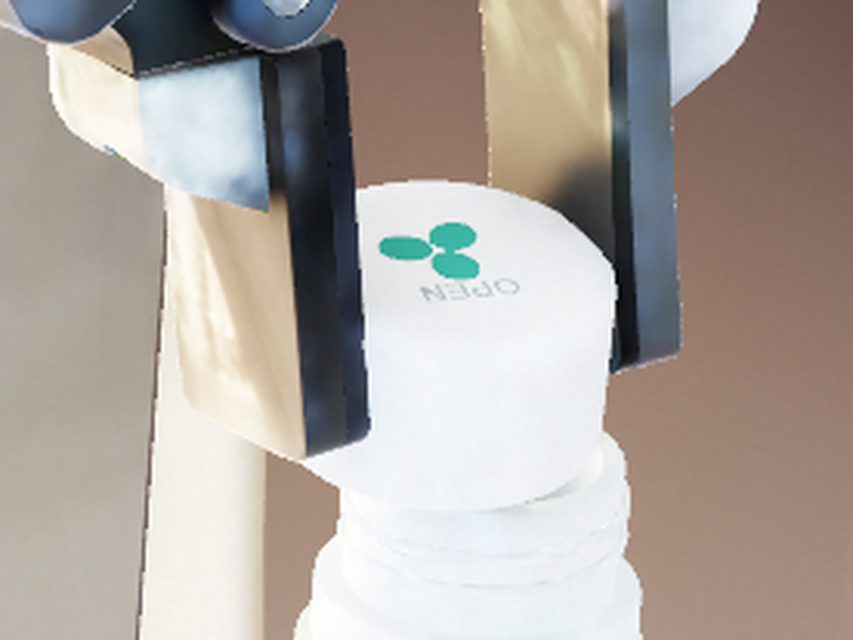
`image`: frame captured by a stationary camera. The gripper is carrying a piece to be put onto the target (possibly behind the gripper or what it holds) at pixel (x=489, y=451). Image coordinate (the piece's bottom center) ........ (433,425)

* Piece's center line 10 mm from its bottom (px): (443,331)
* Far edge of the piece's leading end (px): (442,337)
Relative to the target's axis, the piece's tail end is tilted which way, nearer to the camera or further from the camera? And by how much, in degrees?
7 degrees nearer
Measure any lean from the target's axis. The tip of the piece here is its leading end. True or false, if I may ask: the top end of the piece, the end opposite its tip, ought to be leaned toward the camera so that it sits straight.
False
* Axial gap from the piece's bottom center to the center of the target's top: 5 mm
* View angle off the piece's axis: 57 degrees
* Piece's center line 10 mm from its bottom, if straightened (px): (442,324)
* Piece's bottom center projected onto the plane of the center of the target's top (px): (428,479)
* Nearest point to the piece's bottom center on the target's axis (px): (494,397)
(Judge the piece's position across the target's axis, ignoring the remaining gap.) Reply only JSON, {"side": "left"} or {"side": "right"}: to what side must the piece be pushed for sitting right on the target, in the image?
{"side": "right"}
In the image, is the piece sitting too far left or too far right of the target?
Left
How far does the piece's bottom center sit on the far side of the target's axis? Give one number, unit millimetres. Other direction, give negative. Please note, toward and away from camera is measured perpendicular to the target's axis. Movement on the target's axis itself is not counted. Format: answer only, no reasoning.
-7
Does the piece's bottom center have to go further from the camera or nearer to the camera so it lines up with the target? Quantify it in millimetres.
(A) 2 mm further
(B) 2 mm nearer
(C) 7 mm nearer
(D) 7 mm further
D
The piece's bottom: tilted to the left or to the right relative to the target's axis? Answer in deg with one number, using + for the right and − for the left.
-1
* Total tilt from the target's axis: 7 degrees
